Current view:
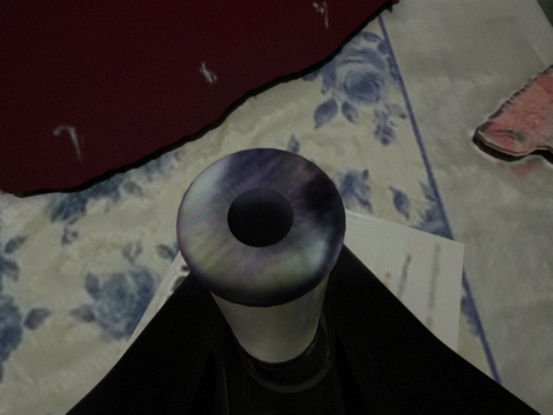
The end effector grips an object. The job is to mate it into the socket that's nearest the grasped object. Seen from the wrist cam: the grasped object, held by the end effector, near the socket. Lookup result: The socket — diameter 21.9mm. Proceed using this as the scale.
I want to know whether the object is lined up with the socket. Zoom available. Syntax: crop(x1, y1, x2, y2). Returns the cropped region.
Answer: crop(140, 135, 420, 415)
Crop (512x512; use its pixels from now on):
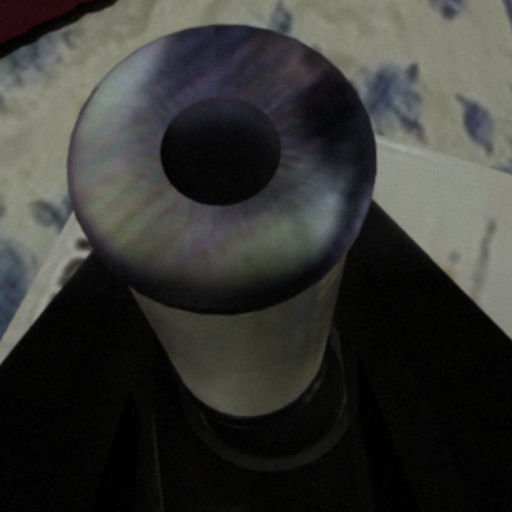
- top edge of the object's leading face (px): (249, 268)
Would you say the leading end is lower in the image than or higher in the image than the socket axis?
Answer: higher
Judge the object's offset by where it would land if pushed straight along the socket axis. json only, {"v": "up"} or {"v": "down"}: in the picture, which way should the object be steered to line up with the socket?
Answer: {"v": "down"}
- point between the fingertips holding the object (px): (239, 257)
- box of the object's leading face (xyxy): [170, 268, 328, 429]
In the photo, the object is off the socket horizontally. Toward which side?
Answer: The left side
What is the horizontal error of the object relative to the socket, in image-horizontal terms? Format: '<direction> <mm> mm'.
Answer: left 3 mm
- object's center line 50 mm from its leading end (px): (227, 201)
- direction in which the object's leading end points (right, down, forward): [0.03, 0.45, 0.89]
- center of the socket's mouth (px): (269, 371)
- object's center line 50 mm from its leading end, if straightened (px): (228, 228)
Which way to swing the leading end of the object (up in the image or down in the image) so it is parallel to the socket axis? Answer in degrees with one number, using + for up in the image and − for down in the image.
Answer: 2
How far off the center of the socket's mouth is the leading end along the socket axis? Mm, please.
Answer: Hard to tell when looking along the axis: about 0 to 11 mm. A look from the side would help.
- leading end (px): (249, 345)
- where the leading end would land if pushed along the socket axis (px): (251, 355)
